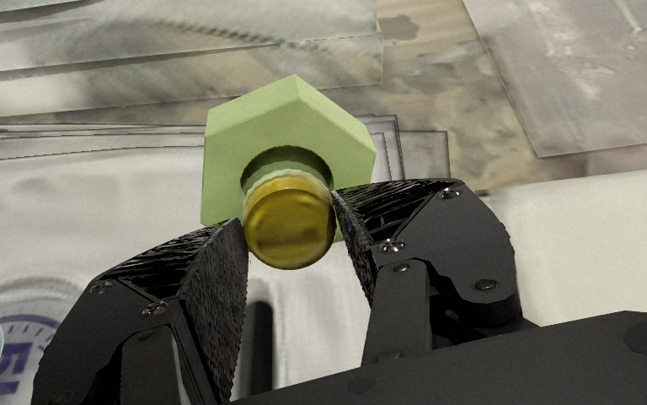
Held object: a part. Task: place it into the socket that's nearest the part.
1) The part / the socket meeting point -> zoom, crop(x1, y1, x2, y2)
crop(190, 90, 390, 290)
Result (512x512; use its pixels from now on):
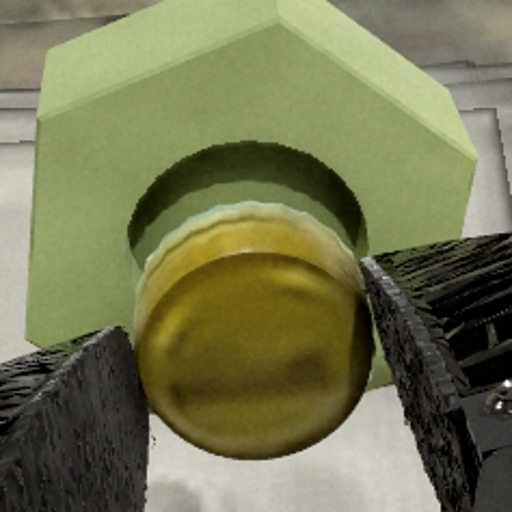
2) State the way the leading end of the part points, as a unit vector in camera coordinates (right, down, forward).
[-0.10, -0.41, 0.91]
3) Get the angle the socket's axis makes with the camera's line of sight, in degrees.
29 degrees
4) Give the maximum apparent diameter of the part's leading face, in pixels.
234 px
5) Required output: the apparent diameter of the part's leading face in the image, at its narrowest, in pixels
210 px
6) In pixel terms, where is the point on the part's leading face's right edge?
(367, 296)
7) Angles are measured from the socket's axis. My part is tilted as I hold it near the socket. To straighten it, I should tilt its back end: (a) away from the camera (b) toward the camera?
a
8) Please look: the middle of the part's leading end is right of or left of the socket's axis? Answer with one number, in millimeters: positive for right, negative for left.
-0.4
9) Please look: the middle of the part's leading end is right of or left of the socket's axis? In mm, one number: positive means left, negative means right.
+0.4
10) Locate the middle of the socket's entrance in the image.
(247, 252)
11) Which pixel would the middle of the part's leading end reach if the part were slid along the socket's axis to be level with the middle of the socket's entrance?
(243, 242)
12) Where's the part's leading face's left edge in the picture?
(134, 323)
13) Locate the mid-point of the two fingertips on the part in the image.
(253, 331)
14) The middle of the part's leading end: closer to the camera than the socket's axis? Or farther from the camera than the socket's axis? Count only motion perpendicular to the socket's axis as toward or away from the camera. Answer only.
closer
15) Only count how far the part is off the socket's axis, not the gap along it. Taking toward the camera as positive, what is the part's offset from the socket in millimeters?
1.6 mm
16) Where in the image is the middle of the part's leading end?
(251, 309)
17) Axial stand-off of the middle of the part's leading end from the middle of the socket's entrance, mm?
17.3 mm
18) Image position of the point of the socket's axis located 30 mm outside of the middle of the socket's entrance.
(262, 377)
